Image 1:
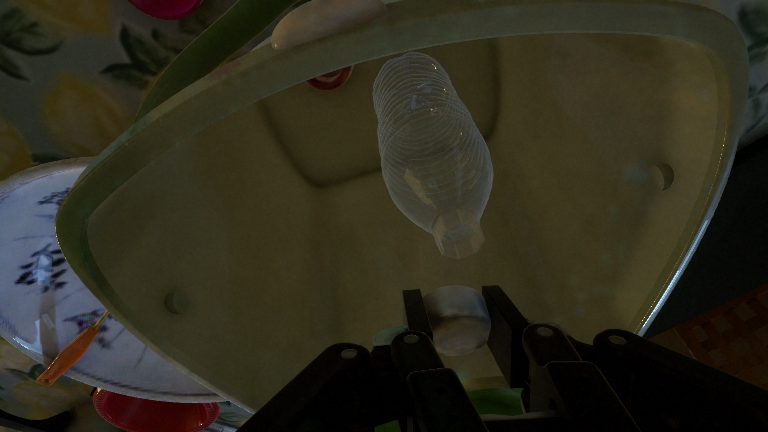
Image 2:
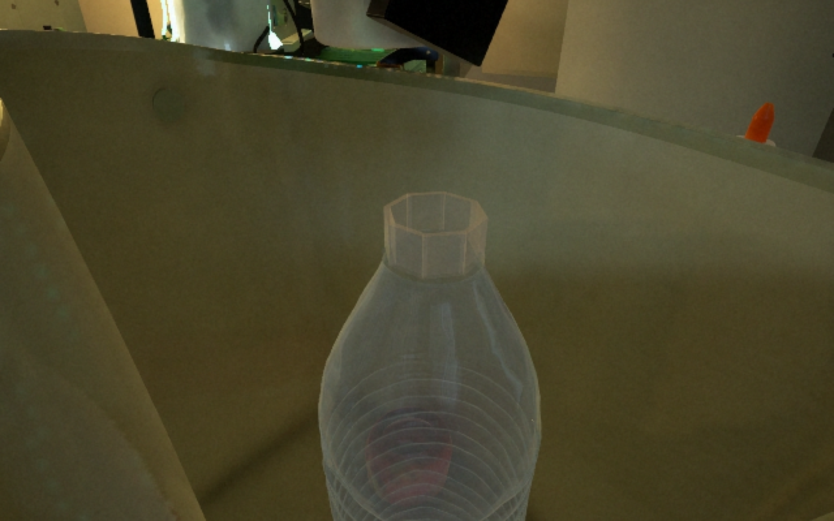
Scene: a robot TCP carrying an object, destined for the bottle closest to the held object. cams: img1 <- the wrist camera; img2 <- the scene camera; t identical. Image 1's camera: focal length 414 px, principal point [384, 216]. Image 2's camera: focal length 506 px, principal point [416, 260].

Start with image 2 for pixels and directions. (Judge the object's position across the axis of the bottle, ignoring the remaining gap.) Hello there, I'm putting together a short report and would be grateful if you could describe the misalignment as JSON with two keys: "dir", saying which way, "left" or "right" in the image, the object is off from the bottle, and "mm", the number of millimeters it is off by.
{"dir": "left", "mm": 10}
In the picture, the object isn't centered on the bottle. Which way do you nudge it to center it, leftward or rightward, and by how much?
Rightward, 10 mm
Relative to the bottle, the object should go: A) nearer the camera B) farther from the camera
A
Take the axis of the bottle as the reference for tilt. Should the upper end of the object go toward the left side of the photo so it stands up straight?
No
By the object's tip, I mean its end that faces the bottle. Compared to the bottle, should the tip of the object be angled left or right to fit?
Left.
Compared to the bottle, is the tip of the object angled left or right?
Right.
